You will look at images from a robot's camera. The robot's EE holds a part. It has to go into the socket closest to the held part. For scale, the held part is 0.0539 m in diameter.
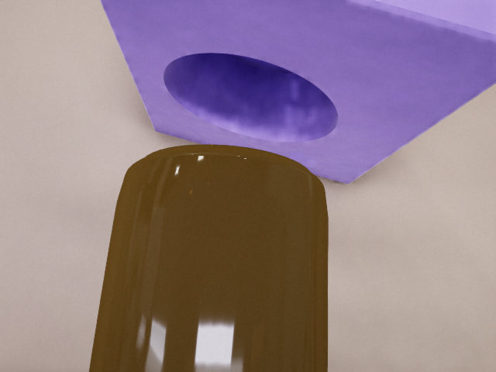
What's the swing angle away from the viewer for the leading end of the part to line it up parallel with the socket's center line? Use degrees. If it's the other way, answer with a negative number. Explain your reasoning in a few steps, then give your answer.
If it were straight, the part would be seen about 76° from end-on
It's seen about 73° from end-on
Its back end leans 76 - 73 = 3° toward the viewer, so its leading end points away from the viewer
Final answer: -3
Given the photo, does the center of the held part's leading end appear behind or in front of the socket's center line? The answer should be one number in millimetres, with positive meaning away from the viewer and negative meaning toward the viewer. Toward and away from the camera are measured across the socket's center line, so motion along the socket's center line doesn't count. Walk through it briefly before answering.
Leading end at (226, 176), socket at (249, 105)
Gap along the axis ≈ 27.0 mm
Pushed straight in, it lands at (251, 87)
Its miss has a component of 17.5 px toward the viewer
Scale that way ≈ 1.46 px/mm
Offset = 17.5 / 1.46 = 12.0 mm
Final answer: -12.0
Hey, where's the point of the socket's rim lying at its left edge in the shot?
(163, 80)
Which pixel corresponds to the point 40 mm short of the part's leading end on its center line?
(213, 334)
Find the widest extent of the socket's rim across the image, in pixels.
181 px
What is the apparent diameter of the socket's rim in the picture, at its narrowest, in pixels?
77 px
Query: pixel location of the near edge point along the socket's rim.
(262, 60)
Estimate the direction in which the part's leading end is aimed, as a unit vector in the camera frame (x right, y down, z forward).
[0.07, -0.96, 0.28]
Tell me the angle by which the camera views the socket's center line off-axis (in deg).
66°
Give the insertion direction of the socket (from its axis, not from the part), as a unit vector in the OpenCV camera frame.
[0.25, -0.94, 0.23]
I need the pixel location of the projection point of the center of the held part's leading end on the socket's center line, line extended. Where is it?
(227, 186)
